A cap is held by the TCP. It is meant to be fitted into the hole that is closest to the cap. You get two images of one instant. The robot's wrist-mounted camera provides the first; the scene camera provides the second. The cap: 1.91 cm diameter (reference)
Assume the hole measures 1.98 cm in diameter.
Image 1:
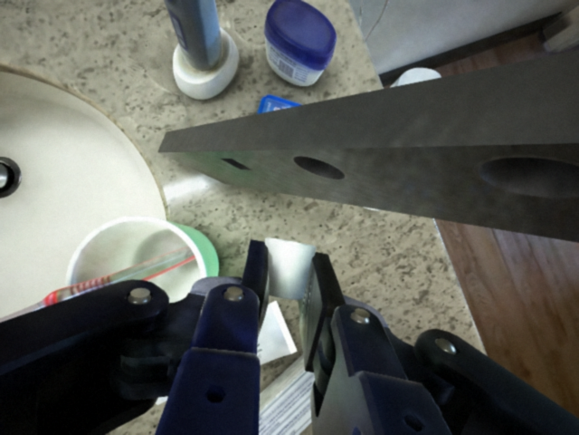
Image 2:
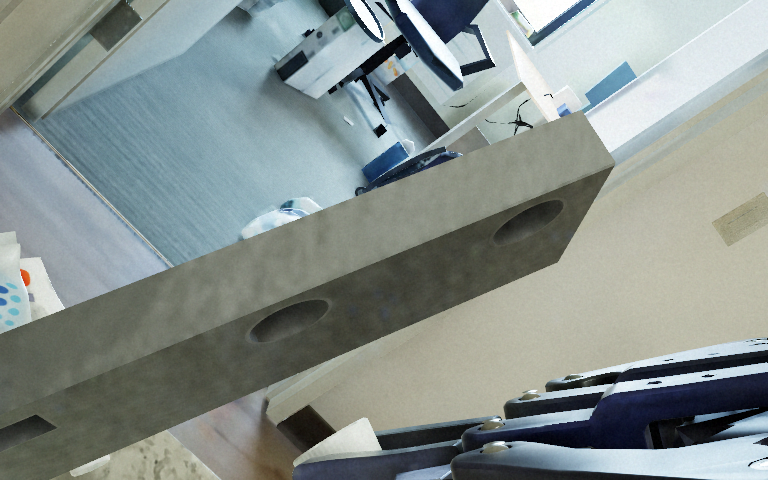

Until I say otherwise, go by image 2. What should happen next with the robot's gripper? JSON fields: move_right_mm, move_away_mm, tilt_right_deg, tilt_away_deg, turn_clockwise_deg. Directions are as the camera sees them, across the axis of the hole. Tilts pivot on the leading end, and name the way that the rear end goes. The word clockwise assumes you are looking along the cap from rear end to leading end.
{"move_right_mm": 2.1, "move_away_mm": -1.6, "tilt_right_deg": -7, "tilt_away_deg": -8, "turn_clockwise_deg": 0}
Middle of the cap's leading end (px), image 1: (291, 242)
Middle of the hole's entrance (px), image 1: (318, 168)
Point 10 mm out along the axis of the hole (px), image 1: (309, 193)
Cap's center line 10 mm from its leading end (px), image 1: (286, 269)
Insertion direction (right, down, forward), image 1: [0.35, -0.93, 0.09]
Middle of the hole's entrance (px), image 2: (289, 321)
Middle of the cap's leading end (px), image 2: (329, 438)
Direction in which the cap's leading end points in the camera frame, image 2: [-0.52, -0.83, 0.22]
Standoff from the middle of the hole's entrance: 28 mm
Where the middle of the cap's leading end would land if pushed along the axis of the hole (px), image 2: (282, 327)
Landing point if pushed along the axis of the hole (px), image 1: (318, 170)
